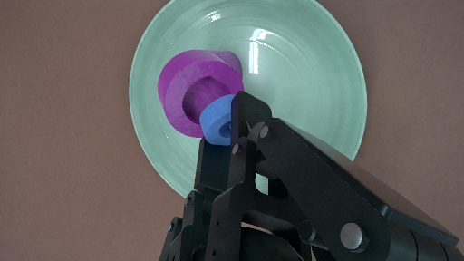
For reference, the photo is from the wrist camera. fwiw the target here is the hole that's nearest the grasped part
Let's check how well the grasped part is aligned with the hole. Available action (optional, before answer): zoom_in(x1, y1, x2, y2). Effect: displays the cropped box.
zoom_in(160, 60, 280, 180)
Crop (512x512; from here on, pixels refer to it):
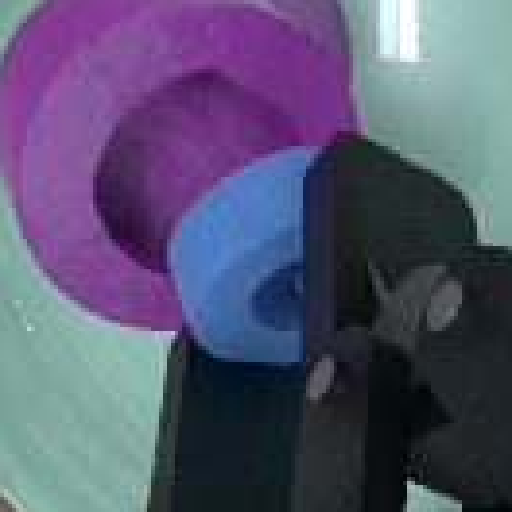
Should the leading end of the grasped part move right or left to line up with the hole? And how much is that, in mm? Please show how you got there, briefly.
Leading end at (275, 229), hole at (197, 178)
Gap along the axis ≈ 19.5 mm
Pushed straight in, it lands at (230, 175)
Its miss has a component of 33.0 px right
Scale that way ≈ 6.38 px/mm
Offset = 33.0 / 6.38 = 5.2 mm
Final answer: left, 5.2 mm
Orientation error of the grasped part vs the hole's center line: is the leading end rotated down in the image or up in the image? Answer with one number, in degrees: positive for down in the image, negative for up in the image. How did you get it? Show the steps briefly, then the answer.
Leading end at (275, 229)
10 mm back along its center line: (298, 285)
If it were straight, that would be at (301, 262)
The difference has a component of 25.4 px down in the image
At about 6.51 px/mm, that's 25.4 / 6.51 = 3.9 mm
Its back end leans asin(3.9 / 10) = 23° that way, so its leading end points up in the image
Final answer: -23
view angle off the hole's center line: 29°
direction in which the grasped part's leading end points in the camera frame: [-0.32, -0.78, 0.54]
